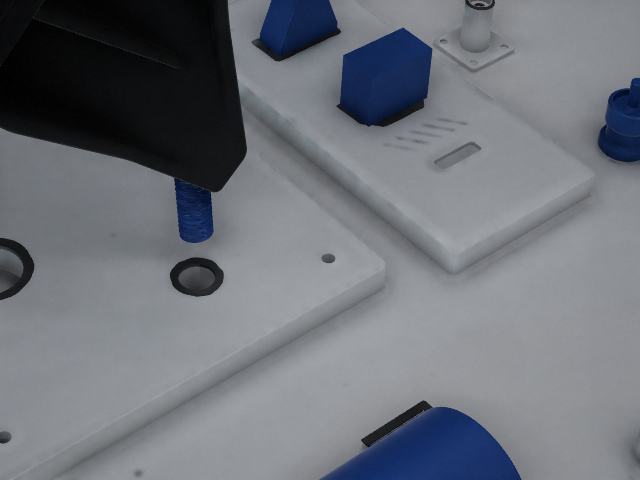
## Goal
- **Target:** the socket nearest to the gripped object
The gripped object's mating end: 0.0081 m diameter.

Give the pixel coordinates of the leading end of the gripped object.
(196, 232)
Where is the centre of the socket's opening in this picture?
(196, 276)
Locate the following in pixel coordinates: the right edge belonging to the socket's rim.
(215, 276)
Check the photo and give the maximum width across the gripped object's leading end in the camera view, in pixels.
35 px
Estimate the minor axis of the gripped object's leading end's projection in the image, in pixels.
20 px
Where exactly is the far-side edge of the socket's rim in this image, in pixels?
(196, 263)
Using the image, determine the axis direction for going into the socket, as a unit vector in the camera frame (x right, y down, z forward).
[-0.04, 0.73, 0.69]
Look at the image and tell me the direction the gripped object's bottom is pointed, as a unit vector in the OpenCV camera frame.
[0.01, 0.81, 0.59]
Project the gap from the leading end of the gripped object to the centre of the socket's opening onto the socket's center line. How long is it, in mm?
9.9 mm
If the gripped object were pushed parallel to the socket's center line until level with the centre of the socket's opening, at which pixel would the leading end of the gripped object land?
(196, 263)
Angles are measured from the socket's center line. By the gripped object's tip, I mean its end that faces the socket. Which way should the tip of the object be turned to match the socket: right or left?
Left
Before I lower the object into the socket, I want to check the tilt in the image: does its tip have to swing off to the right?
No
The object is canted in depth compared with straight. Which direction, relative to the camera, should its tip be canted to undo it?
Away from the camera
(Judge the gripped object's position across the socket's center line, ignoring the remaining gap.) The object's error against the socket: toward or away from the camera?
Away
